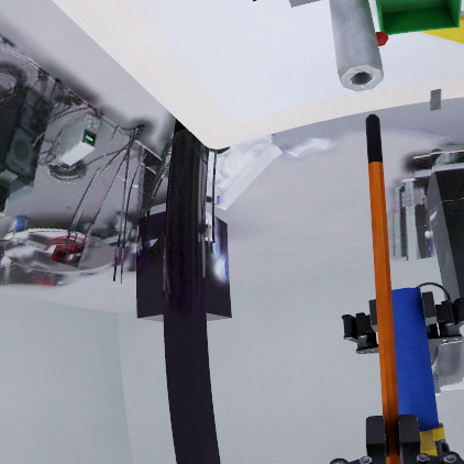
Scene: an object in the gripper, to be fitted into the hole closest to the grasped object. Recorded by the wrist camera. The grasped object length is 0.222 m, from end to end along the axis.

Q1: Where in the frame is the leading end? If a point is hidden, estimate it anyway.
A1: [372, 115]

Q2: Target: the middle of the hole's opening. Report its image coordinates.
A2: [362, 79]

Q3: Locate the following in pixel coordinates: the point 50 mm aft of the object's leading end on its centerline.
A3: [378, 209]

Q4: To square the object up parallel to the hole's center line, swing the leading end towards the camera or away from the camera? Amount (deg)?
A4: away, 4 degrees

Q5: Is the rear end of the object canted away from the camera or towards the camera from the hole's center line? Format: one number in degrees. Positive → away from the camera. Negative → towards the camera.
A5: 4

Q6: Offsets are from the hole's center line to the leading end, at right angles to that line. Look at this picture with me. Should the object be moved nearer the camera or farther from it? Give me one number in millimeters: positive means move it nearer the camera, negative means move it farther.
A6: -2.4 mm

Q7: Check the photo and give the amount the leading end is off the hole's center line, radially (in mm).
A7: 3.2 mm
